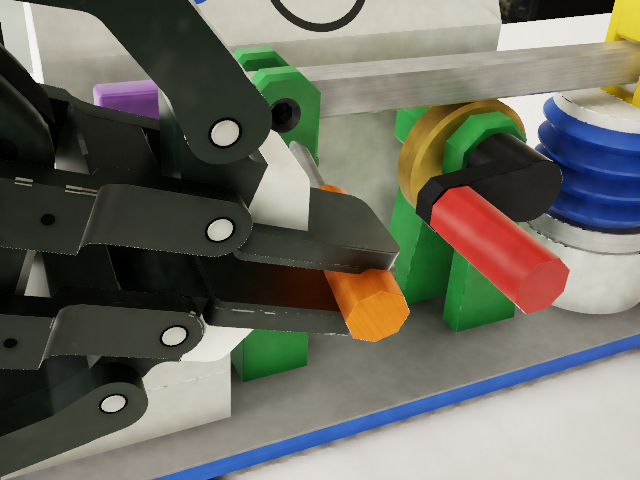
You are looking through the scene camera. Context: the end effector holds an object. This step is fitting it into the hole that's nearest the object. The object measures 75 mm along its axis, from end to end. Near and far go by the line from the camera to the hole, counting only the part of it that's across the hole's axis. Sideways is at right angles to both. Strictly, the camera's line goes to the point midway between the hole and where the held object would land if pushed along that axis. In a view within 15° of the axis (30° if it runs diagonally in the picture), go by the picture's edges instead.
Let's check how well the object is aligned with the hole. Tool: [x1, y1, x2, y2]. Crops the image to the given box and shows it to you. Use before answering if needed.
[210, 70, 350, 210]
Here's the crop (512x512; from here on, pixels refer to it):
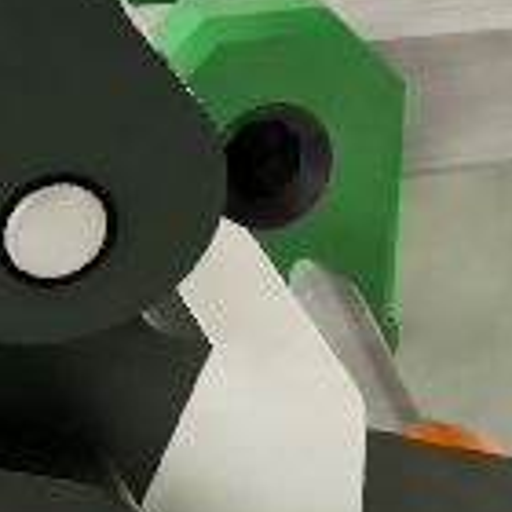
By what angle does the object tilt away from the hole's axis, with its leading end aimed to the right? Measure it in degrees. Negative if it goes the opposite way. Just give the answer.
9.0
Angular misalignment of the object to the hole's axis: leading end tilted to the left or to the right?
right
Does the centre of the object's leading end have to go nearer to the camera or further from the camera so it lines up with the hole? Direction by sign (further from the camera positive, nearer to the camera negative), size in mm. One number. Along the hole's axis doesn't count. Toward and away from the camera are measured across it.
-5.8
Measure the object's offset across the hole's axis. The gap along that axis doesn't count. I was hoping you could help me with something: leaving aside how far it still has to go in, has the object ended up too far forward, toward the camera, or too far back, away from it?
back
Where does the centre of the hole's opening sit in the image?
(269, 167)
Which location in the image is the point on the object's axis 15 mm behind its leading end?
(354, 371)
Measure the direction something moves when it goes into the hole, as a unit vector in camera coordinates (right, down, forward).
[-0.41, -0.50, 0.76]
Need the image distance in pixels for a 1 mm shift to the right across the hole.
13.0
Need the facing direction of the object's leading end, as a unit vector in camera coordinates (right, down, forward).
[-0.26, -0.57, 0.78]
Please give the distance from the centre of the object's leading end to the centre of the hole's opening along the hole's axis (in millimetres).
5.6
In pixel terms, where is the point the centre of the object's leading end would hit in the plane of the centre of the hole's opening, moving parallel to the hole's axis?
(280, 245)
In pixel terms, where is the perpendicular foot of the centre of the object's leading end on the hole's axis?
(296, 195)
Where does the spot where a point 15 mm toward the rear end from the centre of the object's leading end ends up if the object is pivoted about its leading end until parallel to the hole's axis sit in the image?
(385, 357)
